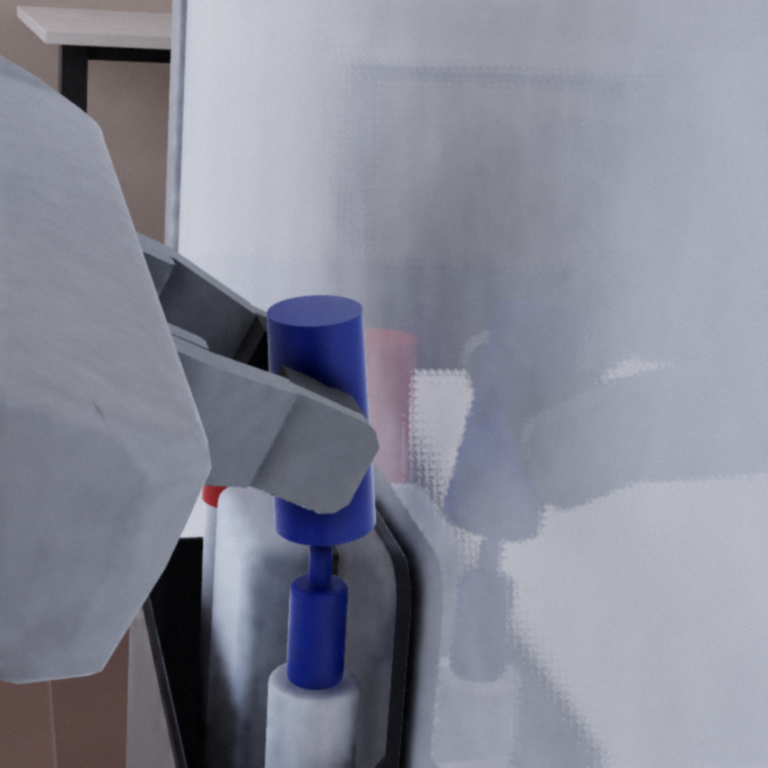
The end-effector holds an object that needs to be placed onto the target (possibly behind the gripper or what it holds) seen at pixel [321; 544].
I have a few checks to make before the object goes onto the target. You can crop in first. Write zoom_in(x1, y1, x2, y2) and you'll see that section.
zoom_in(230, 440, 400, 610)
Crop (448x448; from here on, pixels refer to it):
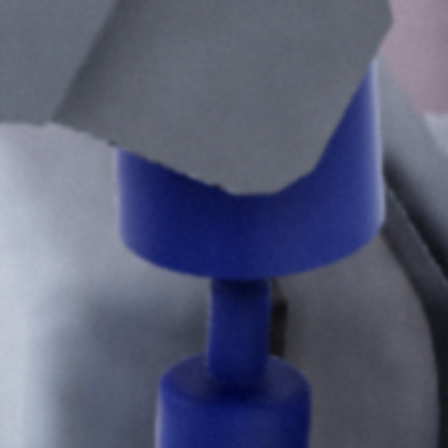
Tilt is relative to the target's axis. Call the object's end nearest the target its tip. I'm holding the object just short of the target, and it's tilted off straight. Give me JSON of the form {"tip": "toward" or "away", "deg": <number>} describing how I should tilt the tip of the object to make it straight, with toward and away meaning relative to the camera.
{"tip": "toward", "deg": 5}
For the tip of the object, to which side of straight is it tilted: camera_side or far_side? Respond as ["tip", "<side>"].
["tip", "far_side"]
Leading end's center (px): [250, 217]
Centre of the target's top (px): [241, 274]
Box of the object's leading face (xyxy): [117, 158, 384, 279]
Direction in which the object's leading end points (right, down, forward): [0.03, 0.93, 0.37]
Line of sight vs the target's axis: 68°
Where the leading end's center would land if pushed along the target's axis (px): [247, 272]
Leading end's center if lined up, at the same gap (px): [245, 219]
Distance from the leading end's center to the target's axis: 0.06 cm
